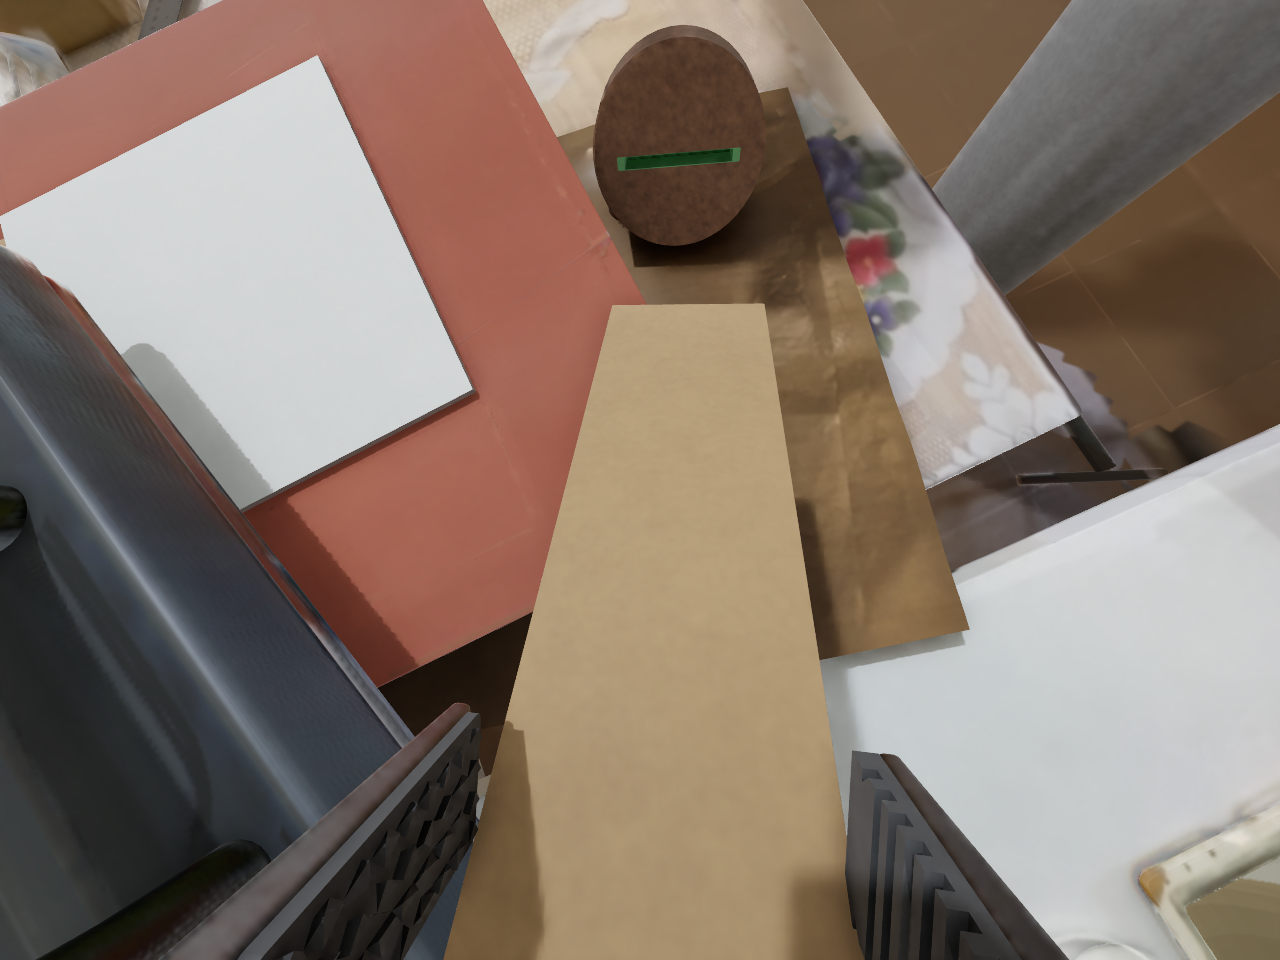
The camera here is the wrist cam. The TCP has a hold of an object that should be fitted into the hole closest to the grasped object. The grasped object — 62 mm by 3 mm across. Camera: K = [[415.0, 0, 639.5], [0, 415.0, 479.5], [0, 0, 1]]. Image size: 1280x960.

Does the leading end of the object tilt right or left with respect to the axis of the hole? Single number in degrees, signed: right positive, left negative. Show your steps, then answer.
Leading end at (686, 307)
50 mm back along its center line: (682, 387)
If it were straight, that would be at (691, 395)
The difference has a component of 8.8 px left
At about 2.94 px/mm, that's 8.8 / 2.94 = 3.0 mm
Its rear end leans asin(3.0 / 50) = 3° that way, so its leading end points right
Final answer: 3

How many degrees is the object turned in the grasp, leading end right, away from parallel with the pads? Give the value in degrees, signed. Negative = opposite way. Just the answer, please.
-1

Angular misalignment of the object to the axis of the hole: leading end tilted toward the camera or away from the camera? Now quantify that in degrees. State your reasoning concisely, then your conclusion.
If it were straight, the object would be seen about 34° from end-on
It's seen about 30° from end-on
Its rear end leans 34 - 30 = 4° toward the camera, so its leading end points away from the camera
Final answer: 4 deg away
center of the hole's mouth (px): (678, 159)
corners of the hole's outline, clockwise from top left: (624, 157), (733, 148), (732, 161), (625, 169)
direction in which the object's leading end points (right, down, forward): [0.10, -0.79, 0.60]
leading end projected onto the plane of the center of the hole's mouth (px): (678, 160)
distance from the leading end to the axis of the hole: 0.5 mm
